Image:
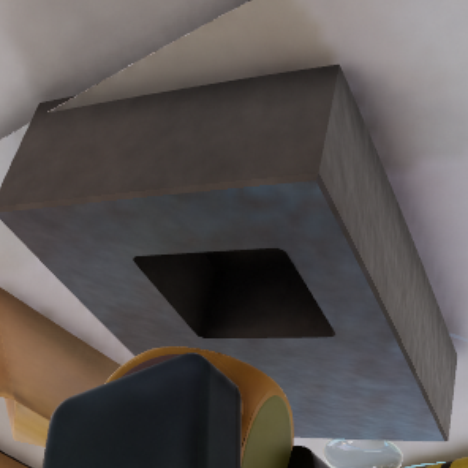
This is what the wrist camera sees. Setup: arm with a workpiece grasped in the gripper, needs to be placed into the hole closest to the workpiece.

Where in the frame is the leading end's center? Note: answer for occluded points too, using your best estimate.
(214, 383)

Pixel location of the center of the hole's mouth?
(236, 298)

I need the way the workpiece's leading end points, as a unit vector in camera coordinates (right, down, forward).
[0.29, -0.81, 0.52]

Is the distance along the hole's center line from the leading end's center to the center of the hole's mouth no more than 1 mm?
no

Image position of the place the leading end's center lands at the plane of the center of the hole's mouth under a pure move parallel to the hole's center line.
(236, 298)

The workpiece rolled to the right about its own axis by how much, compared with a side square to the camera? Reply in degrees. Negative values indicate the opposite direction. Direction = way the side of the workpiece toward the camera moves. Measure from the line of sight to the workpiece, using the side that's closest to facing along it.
-25.6

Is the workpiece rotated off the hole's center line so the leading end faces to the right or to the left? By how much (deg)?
right, 3.5 degrees

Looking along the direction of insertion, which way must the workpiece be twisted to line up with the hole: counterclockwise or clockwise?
counterclockwise

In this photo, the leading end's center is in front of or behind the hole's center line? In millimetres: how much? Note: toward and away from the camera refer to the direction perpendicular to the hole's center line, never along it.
behind, 0.1 mm
